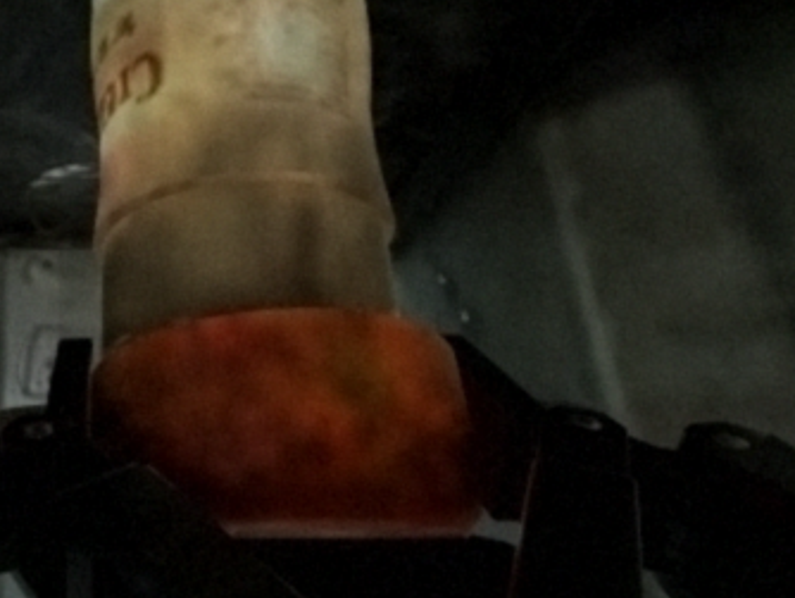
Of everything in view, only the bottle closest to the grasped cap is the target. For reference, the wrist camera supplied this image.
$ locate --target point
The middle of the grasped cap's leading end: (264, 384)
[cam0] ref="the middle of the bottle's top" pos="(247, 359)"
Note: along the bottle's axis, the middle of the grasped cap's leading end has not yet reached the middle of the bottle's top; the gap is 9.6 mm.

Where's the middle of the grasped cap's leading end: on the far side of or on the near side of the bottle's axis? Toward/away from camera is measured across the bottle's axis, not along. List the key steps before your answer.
Leading end at (264, 384), bottle at (247, 359)
Gap along the axis ≈ 9.6 mm
Pushed straight on, it lands at (261, 340)
Its miss has a component of 18.1 px to the near side
Scale that way ≈ 1.28 px/mm
Offset = 18.1 / 1.28 = 14.1 mm
Final answer: near side
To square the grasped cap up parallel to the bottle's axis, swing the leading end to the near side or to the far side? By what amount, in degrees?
near side, 5 degrees
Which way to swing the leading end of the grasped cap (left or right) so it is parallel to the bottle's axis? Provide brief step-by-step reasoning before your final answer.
Leading end at (264, 384)
20 mm back along its center line: (274, 479)
If it were straight, that would be at (272, 481)
The difference has a component of 2.7 px right
At about 5.06 px/mm, that's 2.7 / 5.06 = 0.5 mm
Its tail end leans asin(0.5 / 20) = 1° that way, so its leading end points left
Final answer: right
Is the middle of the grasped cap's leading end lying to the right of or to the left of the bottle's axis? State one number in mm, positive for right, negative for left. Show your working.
Leading end at (264, 384), bottle at (247, 359)
Gap along the axis ≈ 9.6 mm
Pushed straight on, it lands at (261, 340)
Its miss has a component of 14.5 px right
Scale that way ≈ 4.46 px/mm
Offset = 14.5 / 4.46 = 3.3 mm
Final answer: 3.3
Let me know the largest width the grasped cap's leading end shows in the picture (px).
367 px
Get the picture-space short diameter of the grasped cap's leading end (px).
124 px
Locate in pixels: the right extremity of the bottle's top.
(402, 351)
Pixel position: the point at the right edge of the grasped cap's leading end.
(450, 370)
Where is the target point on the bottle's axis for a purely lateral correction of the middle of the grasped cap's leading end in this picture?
(250, 400)
